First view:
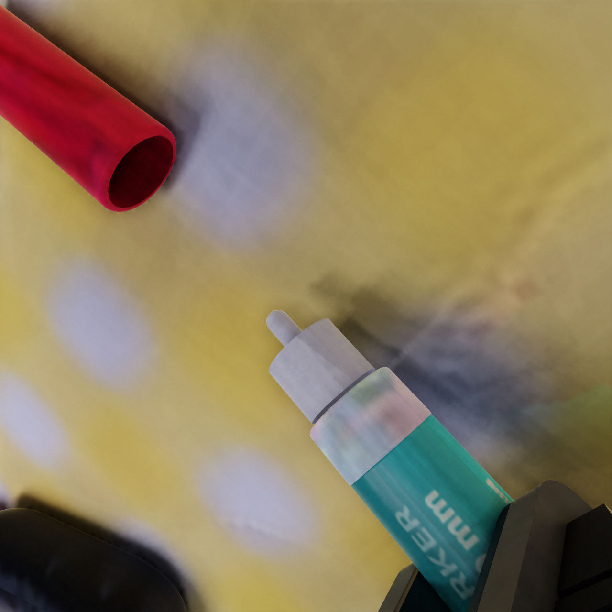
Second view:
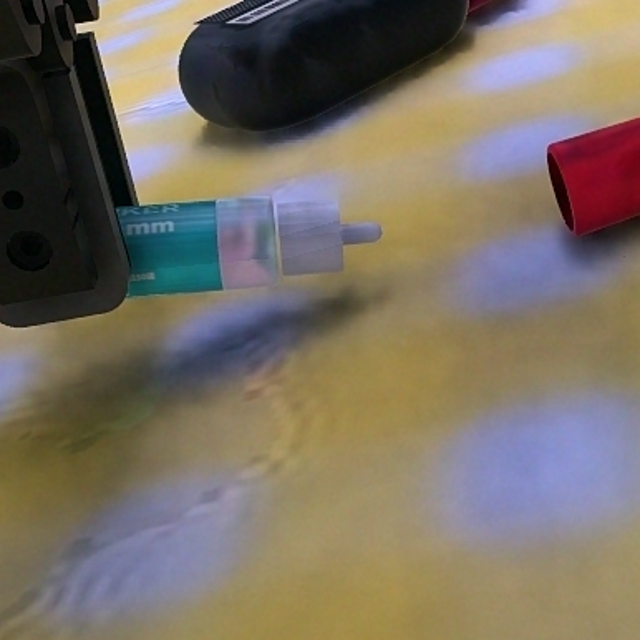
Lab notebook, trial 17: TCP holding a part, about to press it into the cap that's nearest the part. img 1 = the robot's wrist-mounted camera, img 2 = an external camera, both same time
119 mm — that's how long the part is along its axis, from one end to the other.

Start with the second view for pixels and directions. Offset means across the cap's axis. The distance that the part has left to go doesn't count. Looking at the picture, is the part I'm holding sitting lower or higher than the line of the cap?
higher
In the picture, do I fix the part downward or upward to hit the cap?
Fix it downward in the picture.
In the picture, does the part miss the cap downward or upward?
It misses upward in the picture.
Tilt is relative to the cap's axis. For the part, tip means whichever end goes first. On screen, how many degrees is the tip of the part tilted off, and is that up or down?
13°, down
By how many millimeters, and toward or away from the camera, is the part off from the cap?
3.8 mm away from the camera.
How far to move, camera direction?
3.8 mm toward the camera.
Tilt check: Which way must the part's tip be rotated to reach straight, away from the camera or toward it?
The tip must be rotated 5° toward the camera.
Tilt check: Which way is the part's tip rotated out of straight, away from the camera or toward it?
The tip is rotated 5° away from the camera.
